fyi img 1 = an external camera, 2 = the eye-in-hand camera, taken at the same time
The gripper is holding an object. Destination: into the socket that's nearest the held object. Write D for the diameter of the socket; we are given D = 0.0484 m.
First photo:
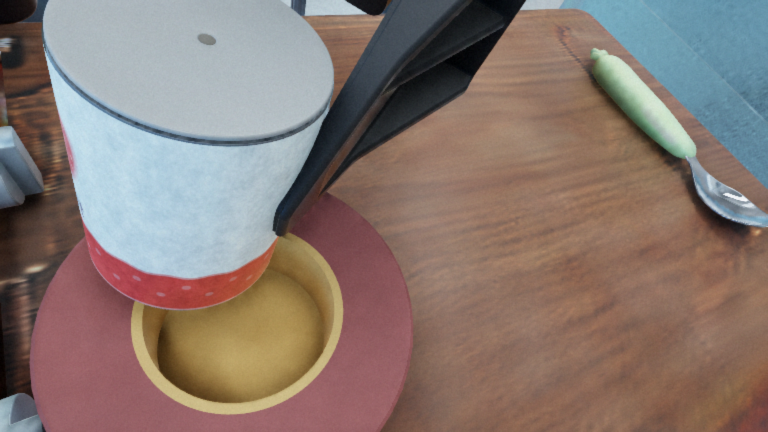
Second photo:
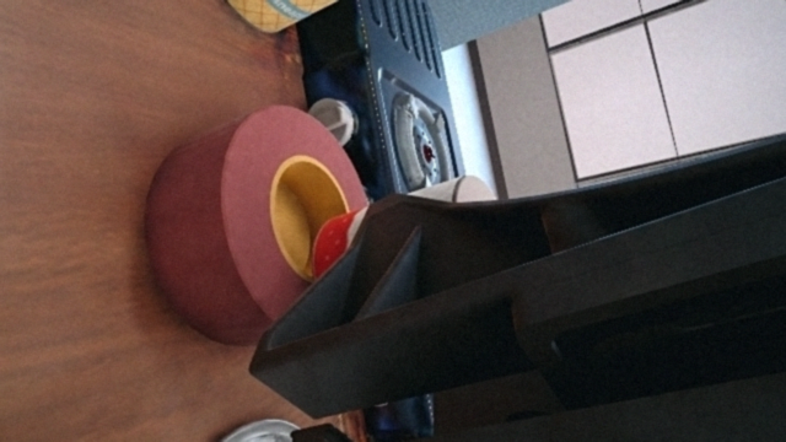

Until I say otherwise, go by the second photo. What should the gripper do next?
Swing the object's tail end 3° toward the bottom of the picture and 8° to the far side, pivoting on its leading end. Shift the object 23.0 mm toward the top of the picture and 7.1 mm to the near side. Then slide it straight in.
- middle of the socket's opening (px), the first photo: [244, 307]
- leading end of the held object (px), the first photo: [188, 233]
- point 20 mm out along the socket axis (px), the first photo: [243, 272]
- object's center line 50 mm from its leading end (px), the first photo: [202, 90]
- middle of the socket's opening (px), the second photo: [316, 219]
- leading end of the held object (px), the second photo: [350, 269]
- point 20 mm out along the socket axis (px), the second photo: [358, 209]
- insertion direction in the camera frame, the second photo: [-0.88, 0.20, 0.42]
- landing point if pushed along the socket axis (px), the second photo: [337, 271]
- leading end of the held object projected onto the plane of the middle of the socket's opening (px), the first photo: [190, 245]
